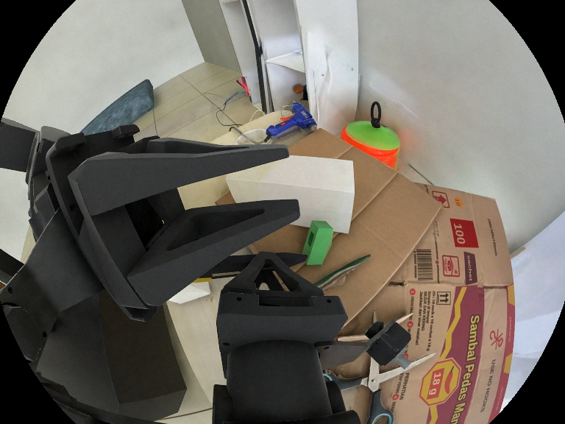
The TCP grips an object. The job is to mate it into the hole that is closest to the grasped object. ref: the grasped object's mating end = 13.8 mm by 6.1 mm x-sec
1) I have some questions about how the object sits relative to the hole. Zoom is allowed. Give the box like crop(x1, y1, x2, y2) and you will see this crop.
crop(250, 220, 350, 320)
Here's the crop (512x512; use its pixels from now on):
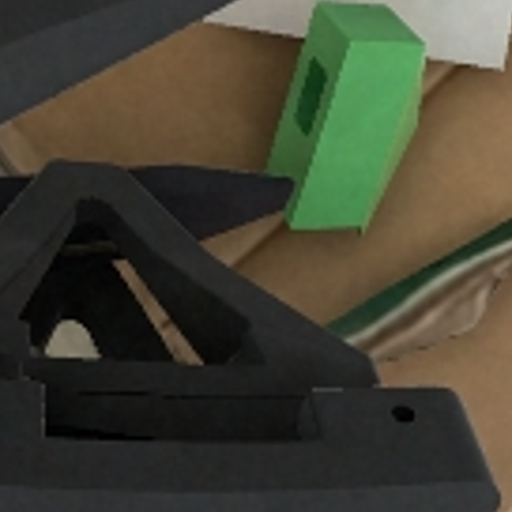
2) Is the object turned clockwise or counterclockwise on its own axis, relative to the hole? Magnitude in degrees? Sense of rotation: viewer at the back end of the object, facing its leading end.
Clockwise, 11 degrees
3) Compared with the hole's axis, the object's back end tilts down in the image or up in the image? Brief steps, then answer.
Leading end at [290, 192]
20 mm back along its center line: [203, 205]
If it were straight, that would be at [200, 193]
The difference has a component of 11.2 px down in the image
At about 4.96 px/mm, that's 11.2 / 4.96 = 2.3 mm
Its back end leans asin(2.3 / 20) = 7° that way, so its leading end points up in the image
So: Down
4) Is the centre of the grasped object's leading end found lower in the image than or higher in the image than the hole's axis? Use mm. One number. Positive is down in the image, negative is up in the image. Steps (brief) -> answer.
Leading end at [290, 192], hole at [310, 97]
Gap along the axis ≈ 4.7 mm
Pushed straight in, it lands at [310, 192]
Its miss has a component of 95.4 px down in the image
Scale that way ≈ 4.73 px/mm
Offset = 95.4 / 4.73 = 20.2 mm
So: 20.2
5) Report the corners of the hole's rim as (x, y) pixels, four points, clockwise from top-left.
[312, 54], [328, 74], [307, 139], [293, 118]
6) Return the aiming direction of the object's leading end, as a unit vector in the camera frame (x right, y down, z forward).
[0.91, -0.02, 0.40]
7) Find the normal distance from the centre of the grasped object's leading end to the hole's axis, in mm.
20.2 mm
